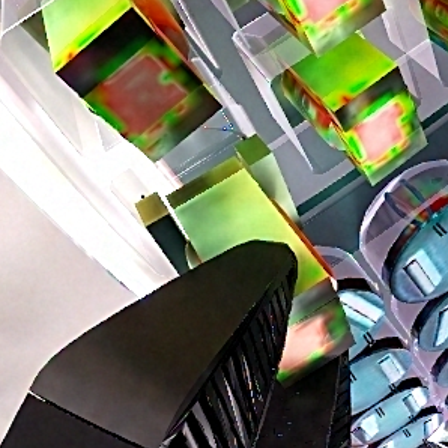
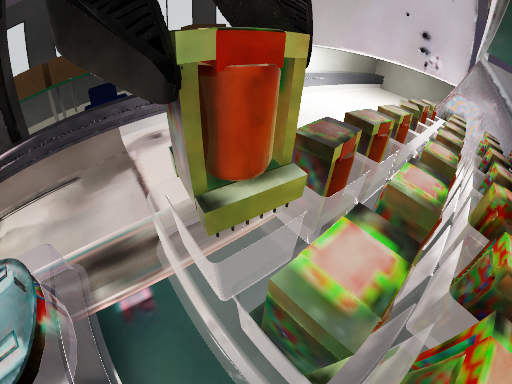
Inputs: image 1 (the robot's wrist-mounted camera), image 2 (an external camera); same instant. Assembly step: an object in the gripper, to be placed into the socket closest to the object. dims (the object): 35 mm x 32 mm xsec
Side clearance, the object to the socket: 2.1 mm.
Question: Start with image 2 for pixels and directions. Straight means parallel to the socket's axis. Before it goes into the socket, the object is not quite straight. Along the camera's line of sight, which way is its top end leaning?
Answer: Toward the camera
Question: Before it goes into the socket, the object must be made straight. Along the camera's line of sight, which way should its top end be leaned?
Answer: Away from the camera
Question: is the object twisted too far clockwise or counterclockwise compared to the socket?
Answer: clockwise
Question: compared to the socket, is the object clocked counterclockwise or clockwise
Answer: clockwise
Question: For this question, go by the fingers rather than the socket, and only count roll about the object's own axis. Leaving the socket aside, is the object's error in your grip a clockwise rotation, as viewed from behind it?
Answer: Yes
